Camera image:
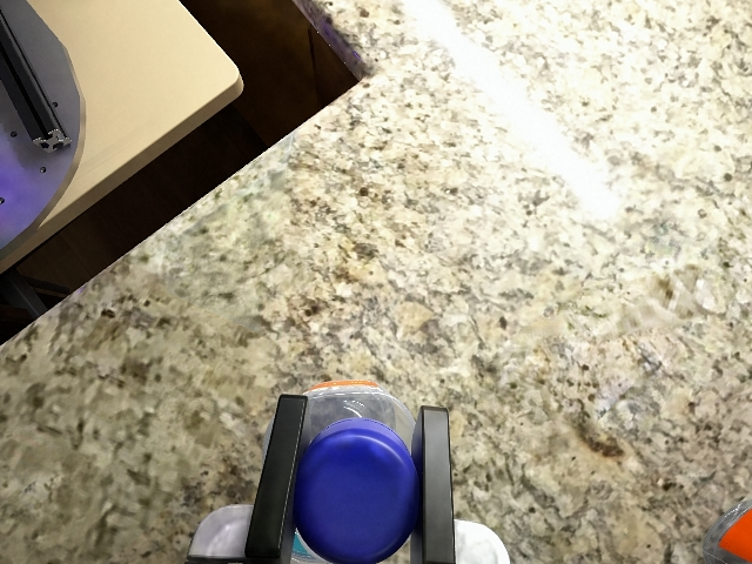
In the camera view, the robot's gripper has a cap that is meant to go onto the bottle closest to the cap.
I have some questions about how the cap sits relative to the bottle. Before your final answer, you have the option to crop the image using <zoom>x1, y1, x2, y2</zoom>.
<zoom>270, 274, 560, 564</zoom>
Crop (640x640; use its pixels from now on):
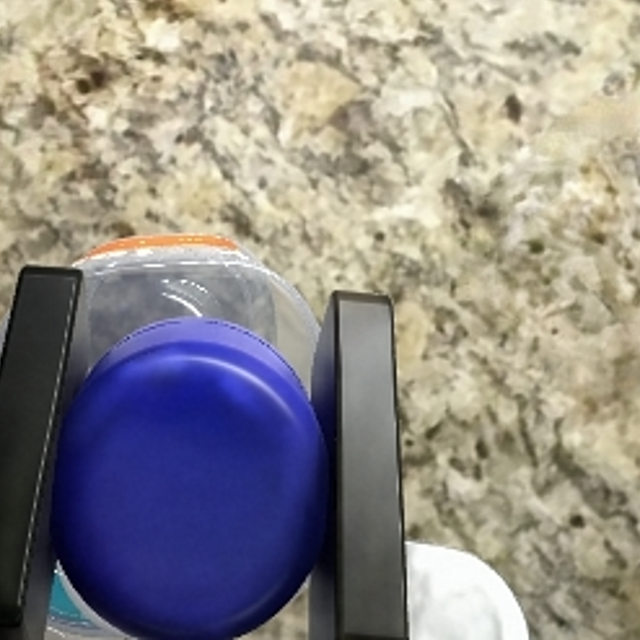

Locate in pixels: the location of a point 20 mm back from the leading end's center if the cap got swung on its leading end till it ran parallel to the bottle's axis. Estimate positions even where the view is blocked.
x=193, y=493

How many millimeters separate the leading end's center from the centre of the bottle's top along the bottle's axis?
7.1 mm

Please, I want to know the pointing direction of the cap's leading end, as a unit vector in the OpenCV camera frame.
[-0.02, 0.17, 0.99]

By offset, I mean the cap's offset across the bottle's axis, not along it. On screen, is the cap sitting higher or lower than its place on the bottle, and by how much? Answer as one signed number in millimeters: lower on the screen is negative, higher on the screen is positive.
+12.3 mm

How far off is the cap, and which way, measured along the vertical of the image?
12.3 mm toward the top

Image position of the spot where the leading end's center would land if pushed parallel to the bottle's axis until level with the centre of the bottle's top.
x=191, y=433

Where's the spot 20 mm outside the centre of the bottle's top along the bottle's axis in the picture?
x=145, y=594

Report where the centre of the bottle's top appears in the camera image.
x=151, y=534

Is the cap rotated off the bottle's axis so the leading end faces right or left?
Right

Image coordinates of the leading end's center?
x=192, y=446

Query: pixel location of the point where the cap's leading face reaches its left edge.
x=65, y=447
